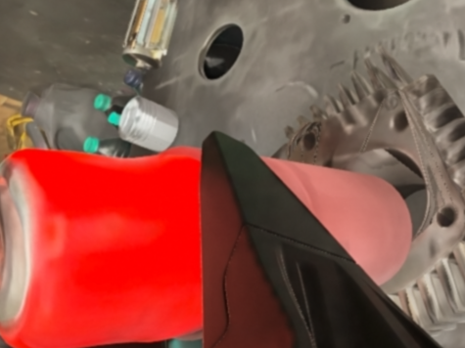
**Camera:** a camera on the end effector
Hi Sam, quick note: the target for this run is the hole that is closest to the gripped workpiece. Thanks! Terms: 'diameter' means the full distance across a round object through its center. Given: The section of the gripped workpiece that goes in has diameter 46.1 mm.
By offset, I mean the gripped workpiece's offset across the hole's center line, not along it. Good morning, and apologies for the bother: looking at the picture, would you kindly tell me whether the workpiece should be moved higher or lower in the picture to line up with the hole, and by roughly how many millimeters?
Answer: Higher, by 13 mm
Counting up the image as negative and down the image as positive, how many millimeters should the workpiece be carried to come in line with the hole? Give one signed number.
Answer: -13 mm
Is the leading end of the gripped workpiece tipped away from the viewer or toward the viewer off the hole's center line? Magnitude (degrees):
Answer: 6° away
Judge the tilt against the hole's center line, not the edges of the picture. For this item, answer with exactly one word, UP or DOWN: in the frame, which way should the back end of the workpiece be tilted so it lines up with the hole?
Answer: UP
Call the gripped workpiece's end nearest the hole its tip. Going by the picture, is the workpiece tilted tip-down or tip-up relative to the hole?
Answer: tip-up
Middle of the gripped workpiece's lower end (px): [359, 231]
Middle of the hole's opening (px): [374, 203]
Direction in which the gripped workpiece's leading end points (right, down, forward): [0.80, 0.08, 0.60]
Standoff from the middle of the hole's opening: 8 mm
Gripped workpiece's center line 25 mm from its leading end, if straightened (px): [327, 220]
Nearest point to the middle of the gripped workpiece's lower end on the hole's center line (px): [365, 198]
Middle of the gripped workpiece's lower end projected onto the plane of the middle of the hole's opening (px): [367, 235]
